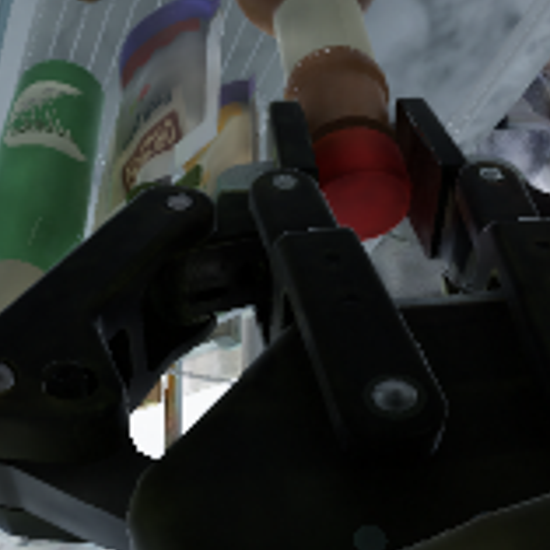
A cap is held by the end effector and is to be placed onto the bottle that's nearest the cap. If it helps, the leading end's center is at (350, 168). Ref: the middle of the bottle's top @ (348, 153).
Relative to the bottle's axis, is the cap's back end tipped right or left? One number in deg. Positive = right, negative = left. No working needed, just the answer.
0
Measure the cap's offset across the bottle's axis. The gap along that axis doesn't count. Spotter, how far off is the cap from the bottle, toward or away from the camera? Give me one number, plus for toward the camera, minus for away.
-2 mm
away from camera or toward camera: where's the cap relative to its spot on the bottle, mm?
away from camera, 2 mm
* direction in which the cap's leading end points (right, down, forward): [0.00, -0.65, 0.76]
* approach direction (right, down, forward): [0.00, -0.65, 0.76]
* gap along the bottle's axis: 3 mm
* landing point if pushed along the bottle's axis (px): (348, 159)
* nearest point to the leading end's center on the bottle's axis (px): (350, 162)
